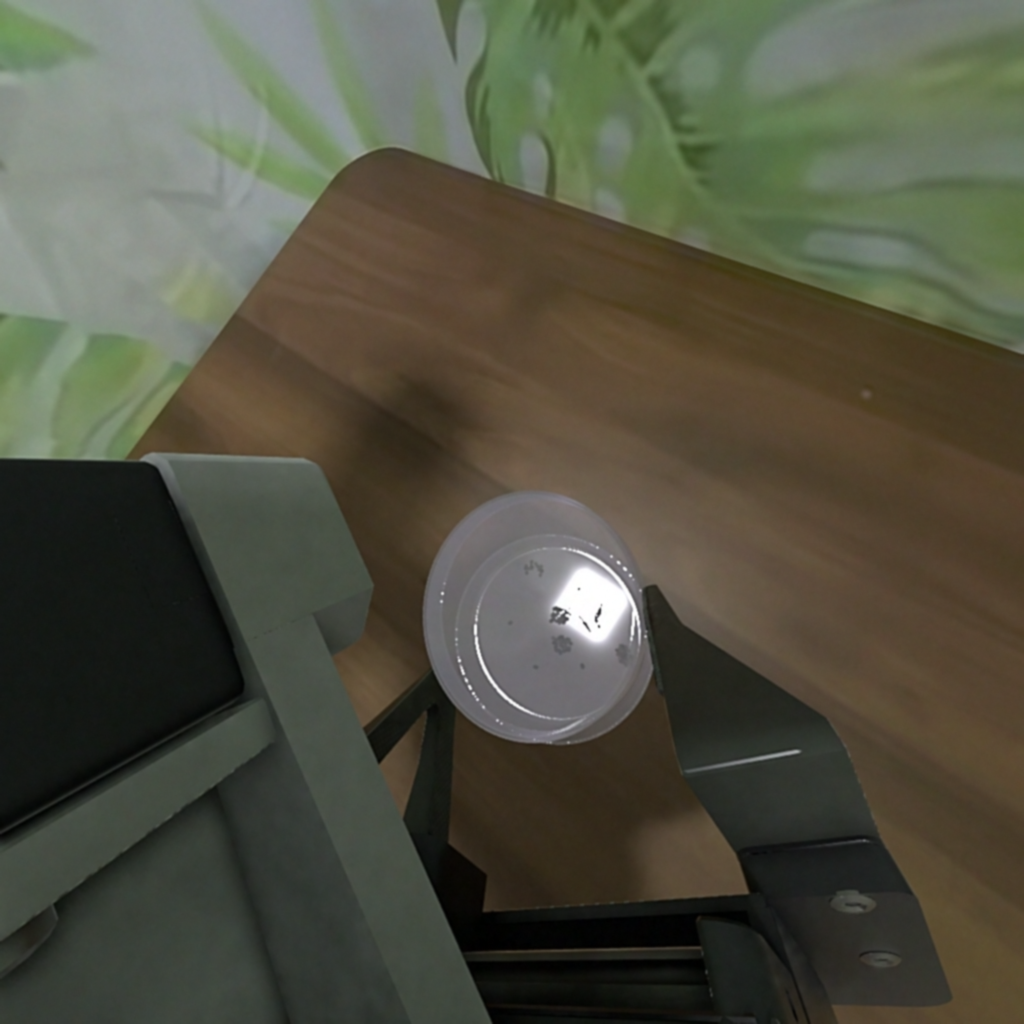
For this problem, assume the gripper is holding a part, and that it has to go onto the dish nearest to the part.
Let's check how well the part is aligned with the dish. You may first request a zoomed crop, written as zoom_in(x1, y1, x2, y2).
zoom_in(360, 400, 800, 840)
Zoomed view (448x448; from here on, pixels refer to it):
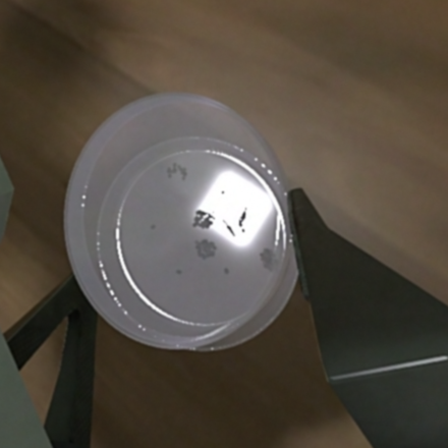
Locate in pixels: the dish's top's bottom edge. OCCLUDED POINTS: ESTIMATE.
(195, 351)
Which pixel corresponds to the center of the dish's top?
(193, 237)
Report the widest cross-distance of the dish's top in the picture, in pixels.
218 px
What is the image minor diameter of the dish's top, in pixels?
203 px
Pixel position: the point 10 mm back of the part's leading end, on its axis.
(161, 209)
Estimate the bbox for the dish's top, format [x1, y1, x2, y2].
[97, 136, 300, 350]
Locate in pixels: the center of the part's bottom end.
(173, 210)
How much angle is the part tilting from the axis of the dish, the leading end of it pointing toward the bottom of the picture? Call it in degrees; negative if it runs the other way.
3
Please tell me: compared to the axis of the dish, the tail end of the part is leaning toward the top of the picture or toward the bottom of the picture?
Up
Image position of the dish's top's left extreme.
(95, 235)
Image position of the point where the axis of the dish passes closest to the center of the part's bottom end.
(187, 242)
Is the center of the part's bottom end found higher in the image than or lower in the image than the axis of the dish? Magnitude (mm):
Higher, 11.9 mm
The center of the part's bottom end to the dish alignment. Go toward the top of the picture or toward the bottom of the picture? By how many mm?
Down, 11.9 mm
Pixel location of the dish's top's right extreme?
(301, 239)
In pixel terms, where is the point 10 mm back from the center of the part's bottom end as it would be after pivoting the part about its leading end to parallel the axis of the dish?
(168, 211)
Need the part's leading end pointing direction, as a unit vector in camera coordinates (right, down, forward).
[0.47, 0.23, 0.85]
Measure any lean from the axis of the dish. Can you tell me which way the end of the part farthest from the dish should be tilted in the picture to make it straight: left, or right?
Right
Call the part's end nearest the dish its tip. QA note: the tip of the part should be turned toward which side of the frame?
Left
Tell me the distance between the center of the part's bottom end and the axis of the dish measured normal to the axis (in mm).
13.2 mm
